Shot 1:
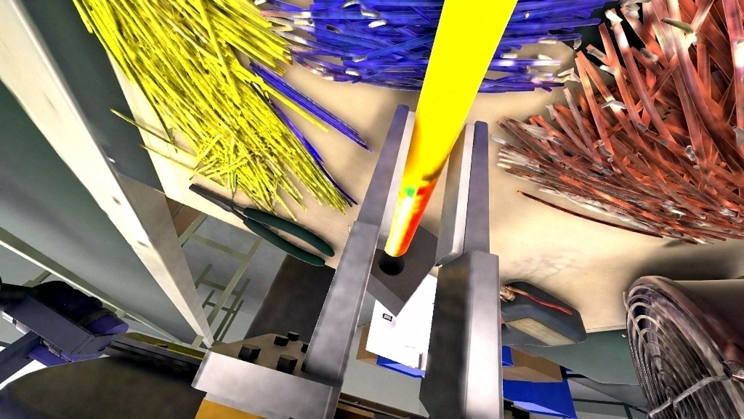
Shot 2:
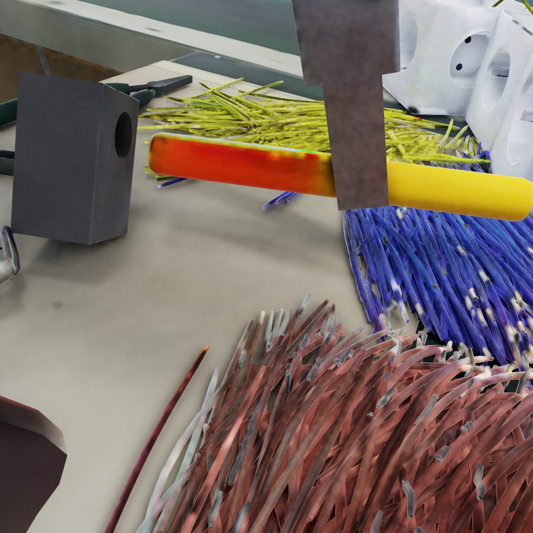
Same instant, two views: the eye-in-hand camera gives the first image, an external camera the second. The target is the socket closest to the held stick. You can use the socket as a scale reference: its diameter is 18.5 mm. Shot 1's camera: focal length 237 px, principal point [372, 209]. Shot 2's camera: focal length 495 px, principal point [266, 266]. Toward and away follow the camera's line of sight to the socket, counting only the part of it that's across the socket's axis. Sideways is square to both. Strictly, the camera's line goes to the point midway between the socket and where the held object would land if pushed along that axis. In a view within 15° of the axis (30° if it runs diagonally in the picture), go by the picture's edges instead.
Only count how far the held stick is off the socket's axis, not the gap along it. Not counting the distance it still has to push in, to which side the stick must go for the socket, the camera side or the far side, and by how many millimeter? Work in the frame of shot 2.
To the camera side, 3.5 mm.
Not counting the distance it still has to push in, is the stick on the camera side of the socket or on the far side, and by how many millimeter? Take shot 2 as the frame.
On the far side, 3.5 mm.
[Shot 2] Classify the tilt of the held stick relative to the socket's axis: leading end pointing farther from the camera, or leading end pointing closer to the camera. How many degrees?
farther, 0.4°
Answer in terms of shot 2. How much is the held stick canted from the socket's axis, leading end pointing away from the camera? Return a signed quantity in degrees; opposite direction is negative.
0.4
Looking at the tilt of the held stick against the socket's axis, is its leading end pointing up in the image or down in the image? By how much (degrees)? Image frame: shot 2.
down, 0.9°
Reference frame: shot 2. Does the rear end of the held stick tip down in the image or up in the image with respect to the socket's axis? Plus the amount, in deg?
up, 0.9°
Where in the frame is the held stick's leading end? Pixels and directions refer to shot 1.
[394, 246]
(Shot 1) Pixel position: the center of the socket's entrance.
[391, 262]
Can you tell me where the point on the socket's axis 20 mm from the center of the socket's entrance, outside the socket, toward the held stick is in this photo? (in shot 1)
[396, 248]
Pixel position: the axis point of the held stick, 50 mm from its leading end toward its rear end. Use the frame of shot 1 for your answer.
[411, 197]
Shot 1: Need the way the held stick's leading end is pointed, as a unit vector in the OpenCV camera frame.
[-0.10, 0.61, 0.78]
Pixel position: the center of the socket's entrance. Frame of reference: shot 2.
[123, 135]
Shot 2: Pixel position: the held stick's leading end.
[154, 152]
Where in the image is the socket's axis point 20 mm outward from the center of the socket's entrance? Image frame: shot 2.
[172, 143]
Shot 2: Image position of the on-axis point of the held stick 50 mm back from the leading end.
[274, 168]
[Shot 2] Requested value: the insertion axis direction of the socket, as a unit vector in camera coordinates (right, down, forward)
[-0.99, -0.16, 0.06]
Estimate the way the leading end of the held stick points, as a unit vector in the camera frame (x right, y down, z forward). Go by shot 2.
[-0.99, -0.14, 0.07]
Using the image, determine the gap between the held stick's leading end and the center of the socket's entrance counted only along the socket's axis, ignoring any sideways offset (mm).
11.9 mm
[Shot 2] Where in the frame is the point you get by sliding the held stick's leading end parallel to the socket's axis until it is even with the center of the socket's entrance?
[125, 148]
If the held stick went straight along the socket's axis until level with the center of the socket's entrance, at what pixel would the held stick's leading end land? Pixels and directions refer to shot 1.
[391, 254]
